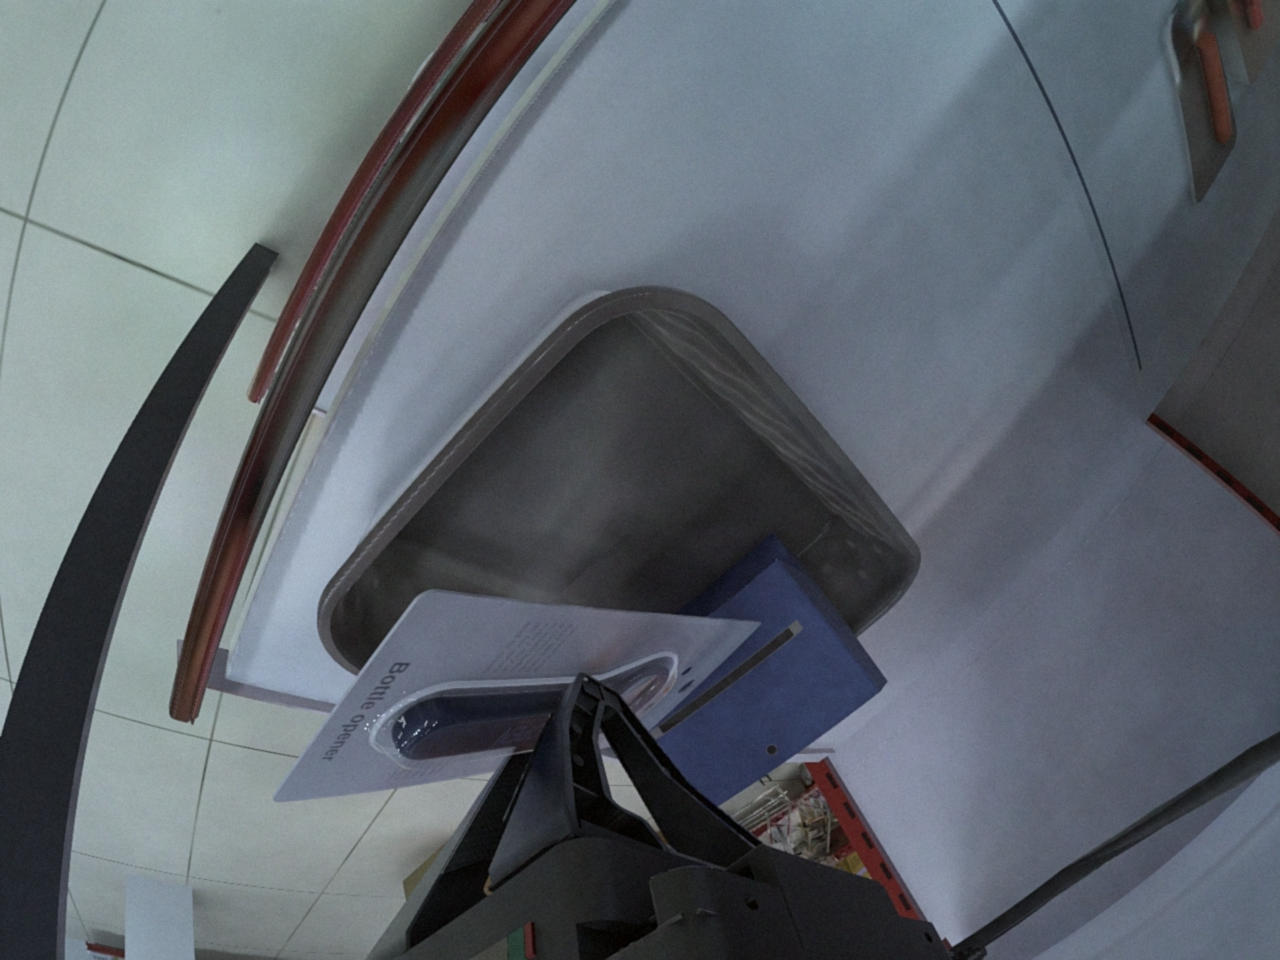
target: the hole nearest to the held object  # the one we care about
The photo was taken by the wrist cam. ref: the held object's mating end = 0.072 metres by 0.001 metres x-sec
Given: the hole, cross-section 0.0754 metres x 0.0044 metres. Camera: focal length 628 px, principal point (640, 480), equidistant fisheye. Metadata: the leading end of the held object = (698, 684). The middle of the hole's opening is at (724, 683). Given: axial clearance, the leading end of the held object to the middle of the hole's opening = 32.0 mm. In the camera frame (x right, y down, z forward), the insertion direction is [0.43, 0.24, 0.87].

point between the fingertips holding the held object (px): (573, 720)
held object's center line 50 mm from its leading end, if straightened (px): (644, 693)
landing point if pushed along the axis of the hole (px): (723, 679)
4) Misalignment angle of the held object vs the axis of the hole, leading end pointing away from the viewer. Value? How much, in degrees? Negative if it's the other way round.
-4
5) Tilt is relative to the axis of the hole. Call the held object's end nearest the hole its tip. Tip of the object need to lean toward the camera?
No
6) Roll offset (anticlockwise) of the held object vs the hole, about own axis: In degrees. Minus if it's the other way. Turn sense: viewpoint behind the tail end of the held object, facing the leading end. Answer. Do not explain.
5
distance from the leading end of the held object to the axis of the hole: 2 mm
